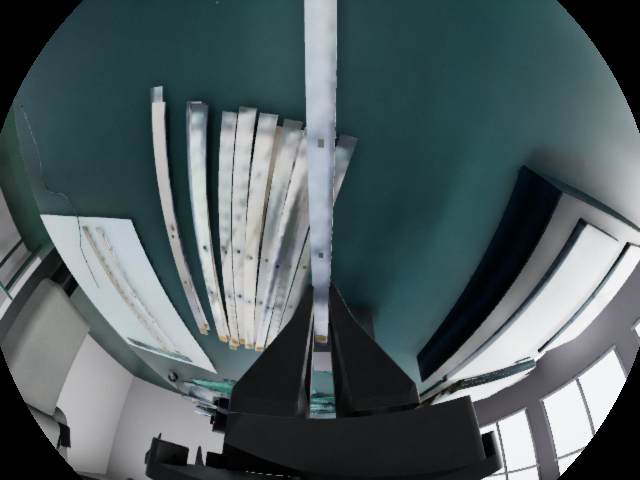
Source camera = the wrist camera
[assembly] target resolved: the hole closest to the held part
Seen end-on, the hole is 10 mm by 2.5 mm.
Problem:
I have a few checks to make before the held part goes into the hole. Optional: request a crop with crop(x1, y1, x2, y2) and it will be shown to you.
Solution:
crop(280, 290, 380, 390)
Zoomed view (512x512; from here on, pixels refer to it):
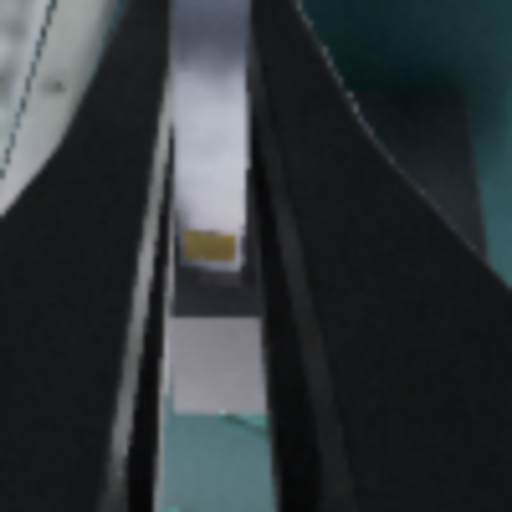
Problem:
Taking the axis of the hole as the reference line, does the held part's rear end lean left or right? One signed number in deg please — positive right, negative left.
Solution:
0
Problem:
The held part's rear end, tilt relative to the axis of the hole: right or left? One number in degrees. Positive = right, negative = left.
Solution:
0
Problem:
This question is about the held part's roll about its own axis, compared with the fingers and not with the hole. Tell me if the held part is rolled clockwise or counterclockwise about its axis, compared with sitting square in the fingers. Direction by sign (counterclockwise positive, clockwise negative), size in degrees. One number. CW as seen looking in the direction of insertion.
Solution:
-7
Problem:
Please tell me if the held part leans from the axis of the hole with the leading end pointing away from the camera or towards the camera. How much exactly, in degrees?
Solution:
Away, 3°
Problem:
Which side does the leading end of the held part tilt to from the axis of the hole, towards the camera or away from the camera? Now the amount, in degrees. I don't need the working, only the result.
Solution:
Away, 3°
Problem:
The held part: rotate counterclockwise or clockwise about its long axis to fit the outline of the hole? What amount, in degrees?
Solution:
Counterclockwise, 5°
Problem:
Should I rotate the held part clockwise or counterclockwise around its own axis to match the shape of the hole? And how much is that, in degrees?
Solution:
Counterclockwise, 5°
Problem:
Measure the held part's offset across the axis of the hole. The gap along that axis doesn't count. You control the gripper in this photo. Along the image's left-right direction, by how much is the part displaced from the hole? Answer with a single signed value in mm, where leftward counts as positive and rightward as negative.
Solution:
+3.8 mm
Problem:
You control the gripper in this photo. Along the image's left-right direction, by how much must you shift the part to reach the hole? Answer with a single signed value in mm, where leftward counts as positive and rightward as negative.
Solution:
-3.8 mm
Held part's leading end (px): [210, 265]
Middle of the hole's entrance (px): [235, 277]
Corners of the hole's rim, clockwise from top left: [202, 269], [268, 270], [269, 285], [201, 284]
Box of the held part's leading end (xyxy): [179, 258, 241, 271]
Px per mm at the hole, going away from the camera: 5.7
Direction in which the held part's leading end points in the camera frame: [0.00, 0.76, 0.65]
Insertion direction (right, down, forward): [0.00, 0.80, 0.61]
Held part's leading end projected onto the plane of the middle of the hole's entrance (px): [210, 276]
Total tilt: 3°
